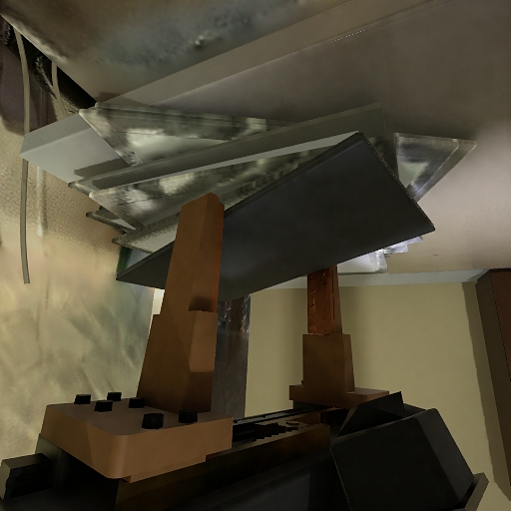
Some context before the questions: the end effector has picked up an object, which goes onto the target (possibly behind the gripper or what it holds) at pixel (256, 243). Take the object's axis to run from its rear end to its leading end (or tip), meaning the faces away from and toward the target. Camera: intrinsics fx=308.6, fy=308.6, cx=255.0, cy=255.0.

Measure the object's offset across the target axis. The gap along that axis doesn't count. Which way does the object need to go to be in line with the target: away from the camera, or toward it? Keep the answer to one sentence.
It needs to go away from the camera.
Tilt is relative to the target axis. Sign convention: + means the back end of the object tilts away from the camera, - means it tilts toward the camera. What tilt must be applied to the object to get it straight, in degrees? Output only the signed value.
+6
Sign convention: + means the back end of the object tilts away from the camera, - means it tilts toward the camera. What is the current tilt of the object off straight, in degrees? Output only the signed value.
-6
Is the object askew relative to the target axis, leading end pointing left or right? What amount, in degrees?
7° left
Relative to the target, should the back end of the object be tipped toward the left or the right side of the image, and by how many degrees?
Toward the left side, 7 degrees
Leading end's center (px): [263, 251]
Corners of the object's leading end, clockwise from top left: [115, 274], [360, 128], [433, 224], [226, 297]
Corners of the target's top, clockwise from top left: [109, 244], [330, 149], [422, 242], [229, 277]
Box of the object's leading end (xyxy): [115, 128, 433, 297]
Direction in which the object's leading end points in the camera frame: [-0.09, -0.91, 0.40]
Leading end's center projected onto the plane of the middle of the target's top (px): [263, 229]
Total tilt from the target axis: 10°
